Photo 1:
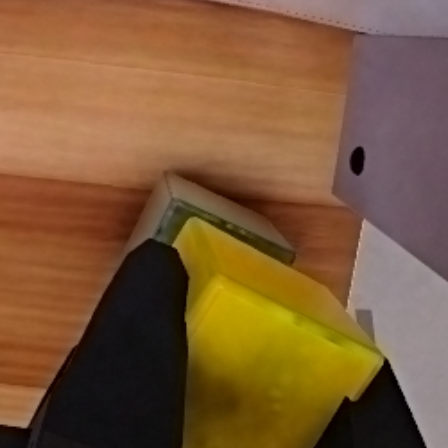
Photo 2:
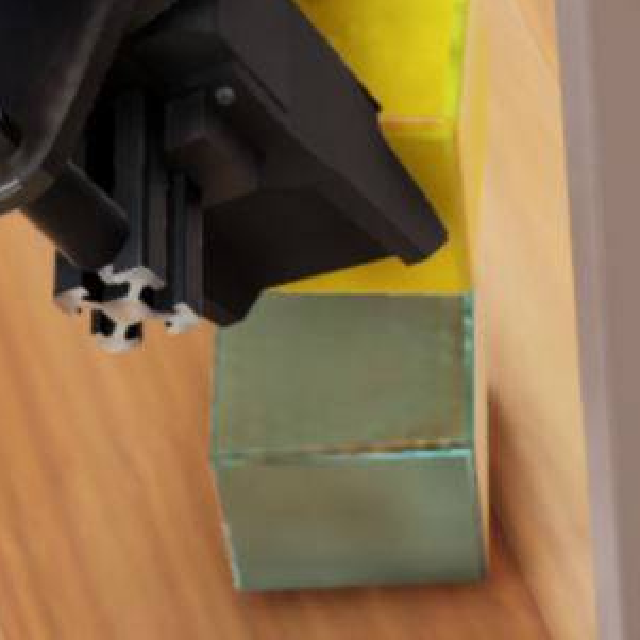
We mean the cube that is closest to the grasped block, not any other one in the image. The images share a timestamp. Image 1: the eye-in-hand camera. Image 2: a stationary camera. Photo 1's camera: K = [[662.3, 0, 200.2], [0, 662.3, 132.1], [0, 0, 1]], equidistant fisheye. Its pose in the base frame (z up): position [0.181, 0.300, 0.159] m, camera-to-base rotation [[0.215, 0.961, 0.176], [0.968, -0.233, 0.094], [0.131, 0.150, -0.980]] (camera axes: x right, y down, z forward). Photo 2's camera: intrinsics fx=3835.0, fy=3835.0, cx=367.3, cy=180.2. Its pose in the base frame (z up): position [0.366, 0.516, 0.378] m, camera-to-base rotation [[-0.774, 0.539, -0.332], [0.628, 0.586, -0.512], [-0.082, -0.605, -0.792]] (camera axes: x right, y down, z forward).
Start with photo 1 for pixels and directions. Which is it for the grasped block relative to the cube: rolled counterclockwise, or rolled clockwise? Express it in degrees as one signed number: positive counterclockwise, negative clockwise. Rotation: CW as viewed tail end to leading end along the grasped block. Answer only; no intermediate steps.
-4.1

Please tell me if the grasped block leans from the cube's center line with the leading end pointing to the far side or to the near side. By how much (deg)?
0.2 degrees to the near side

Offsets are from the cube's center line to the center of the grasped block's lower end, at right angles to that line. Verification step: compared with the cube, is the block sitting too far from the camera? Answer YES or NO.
NO

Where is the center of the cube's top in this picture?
[207, 287]

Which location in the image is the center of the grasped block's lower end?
[218, 319]

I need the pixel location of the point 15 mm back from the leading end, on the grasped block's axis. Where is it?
[233, 359]

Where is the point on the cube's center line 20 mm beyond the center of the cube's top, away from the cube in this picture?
[222, 327]

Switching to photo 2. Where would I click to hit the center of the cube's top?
[342, 341]

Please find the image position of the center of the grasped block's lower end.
[346, 188]

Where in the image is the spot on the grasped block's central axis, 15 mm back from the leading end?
[334, 101]

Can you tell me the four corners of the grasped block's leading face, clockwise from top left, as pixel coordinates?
[225, 81], [490, 83], [474, 301], [198, 296]

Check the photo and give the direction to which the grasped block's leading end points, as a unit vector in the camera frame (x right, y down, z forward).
[0.08, 0.60, 0.79]

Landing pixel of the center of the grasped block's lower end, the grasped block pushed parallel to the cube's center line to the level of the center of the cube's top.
[365, 318]

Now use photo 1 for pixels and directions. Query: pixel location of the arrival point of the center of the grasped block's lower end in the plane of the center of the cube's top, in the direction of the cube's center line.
[200, 271]
